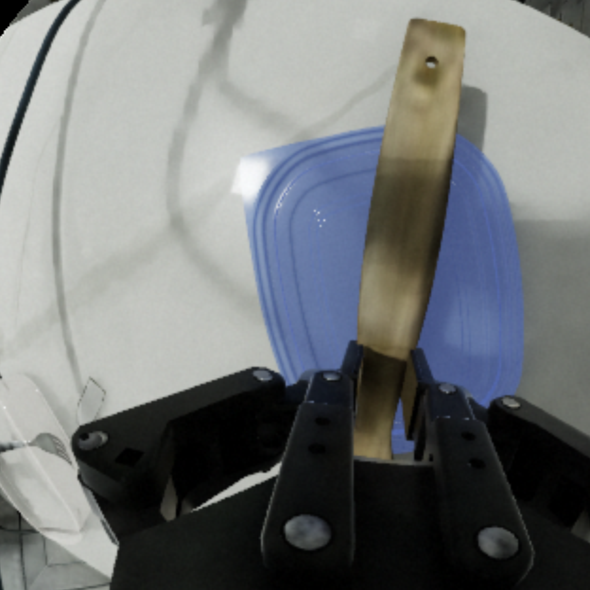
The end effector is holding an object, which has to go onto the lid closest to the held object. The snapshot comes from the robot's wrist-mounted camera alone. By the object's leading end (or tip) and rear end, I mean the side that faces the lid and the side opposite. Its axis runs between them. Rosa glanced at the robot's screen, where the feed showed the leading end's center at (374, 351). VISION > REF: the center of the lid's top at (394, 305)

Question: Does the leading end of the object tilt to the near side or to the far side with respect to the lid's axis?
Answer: Near side

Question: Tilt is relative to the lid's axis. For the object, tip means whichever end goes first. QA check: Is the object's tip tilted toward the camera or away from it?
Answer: The tip is tilted 5° toward the camera.

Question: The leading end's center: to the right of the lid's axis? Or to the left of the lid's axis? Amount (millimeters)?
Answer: Left, 9.9 mm

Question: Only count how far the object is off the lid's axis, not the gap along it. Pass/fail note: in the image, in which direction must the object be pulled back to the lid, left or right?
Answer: Right

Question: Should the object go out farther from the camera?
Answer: No

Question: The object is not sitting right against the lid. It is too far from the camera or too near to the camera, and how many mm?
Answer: Too far from the camera, by 15.1 mm.

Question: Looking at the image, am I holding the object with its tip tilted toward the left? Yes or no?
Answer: No

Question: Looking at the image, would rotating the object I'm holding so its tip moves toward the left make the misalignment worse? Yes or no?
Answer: No

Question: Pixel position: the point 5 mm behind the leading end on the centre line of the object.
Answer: (373, 357)

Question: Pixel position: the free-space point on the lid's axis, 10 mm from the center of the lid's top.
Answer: (395, 310)

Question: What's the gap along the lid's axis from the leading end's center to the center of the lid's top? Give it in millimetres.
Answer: Unclear from nearly end-on: probably 12 to 29 mm. A look from the side would settle it.

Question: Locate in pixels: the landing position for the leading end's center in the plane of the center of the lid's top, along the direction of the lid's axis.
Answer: (374, 338)

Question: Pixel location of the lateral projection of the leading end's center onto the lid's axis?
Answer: (396, 314)

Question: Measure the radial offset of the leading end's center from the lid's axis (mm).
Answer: 18.0 mm
